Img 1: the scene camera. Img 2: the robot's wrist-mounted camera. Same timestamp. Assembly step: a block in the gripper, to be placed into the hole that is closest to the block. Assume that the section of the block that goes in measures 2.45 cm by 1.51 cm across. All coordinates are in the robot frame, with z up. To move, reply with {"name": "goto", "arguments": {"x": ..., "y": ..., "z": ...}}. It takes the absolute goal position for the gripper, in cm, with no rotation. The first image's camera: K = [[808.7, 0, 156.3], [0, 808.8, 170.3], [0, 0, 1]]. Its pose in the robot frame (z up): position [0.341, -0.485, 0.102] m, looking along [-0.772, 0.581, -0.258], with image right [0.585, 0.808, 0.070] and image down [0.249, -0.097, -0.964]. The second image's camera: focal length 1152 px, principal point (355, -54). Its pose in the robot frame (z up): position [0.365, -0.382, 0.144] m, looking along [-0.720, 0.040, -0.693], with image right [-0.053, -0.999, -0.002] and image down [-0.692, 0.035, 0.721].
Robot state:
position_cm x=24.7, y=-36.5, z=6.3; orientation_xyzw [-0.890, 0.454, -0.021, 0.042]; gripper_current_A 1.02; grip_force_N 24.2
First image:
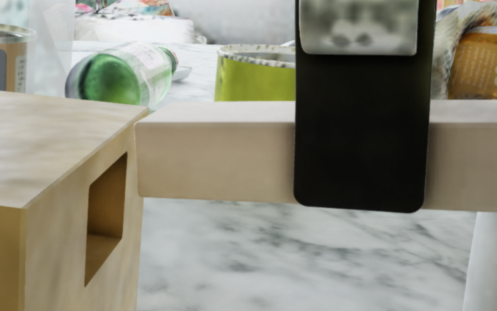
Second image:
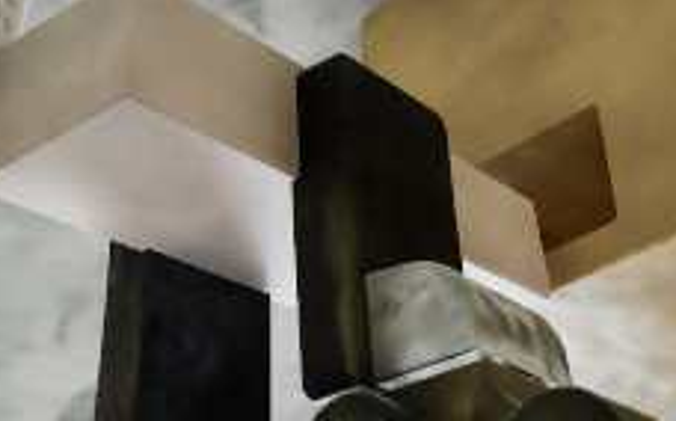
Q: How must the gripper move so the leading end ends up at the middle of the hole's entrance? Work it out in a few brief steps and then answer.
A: Now at x=24.7, y=-36.5, z=6.3
Move by x=-0.2, y=-0.9, z=-1.4
x: 24.7 - 0.2 = 24.5
y: -36.5 - 0.9 = -37.4
z: 6.3 - 1.4 = 4.9
So: {"name": "goto", "arguments": {"x": 24.5, "y": -37.4, "z": 4.9}}
